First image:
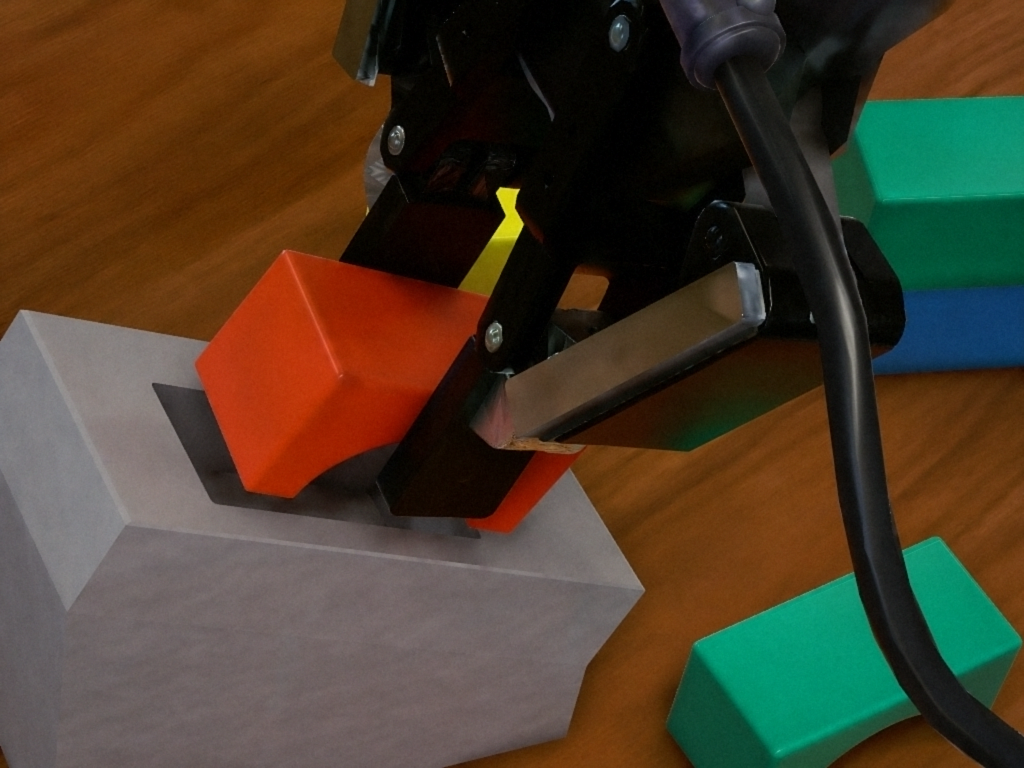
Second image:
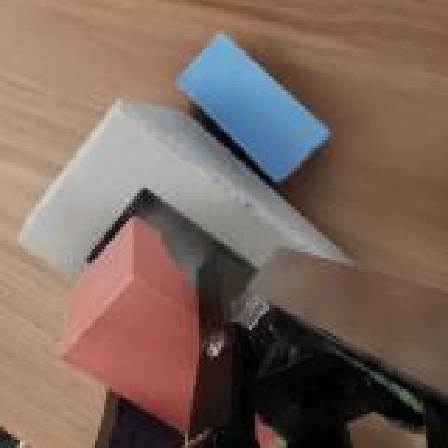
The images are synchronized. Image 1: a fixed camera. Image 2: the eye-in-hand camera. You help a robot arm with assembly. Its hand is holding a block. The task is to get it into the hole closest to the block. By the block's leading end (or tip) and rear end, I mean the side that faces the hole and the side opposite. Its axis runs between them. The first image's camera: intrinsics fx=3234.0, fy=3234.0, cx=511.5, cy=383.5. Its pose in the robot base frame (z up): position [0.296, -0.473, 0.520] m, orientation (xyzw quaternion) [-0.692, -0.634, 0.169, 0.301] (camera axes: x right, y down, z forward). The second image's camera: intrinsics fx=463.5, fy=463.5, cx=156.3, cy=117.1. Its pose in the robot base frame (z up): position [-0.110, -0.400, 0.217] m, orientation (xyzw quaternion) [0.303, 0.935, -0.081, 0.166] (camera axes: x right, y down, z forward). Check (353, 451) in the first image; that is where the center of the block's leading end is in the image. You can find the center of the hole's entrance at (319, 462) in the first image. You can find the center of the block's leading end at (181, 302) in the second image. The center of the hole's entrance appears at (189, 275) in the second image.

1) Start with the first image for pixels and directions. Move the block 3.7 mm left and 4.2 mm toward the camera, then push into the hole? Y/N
No. That move goes the wrong way. Tilt the block's rear end 5° left and 3° away from the camera, pivoting on its leading end. Move the block 3.7 mm left and 4.2 mm away from the camera. Then guide it straight in.
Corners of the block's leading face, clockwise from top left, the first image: (190, 362), (452, 414), (510, 537), (243, 493)
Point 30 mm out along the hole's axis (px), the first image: (406, 338)
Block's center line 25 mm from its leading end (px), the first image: (434, 357)
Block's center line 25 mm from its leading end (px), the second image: (189, 366)
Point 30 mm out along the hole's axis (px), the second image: (207, 335)
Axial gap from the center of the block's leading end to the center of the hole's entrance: 8.0 mm
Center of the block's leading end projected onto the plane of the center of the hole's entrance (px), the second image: (177, 288)
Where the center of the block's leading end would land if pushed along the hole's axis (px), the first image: (330, 484)
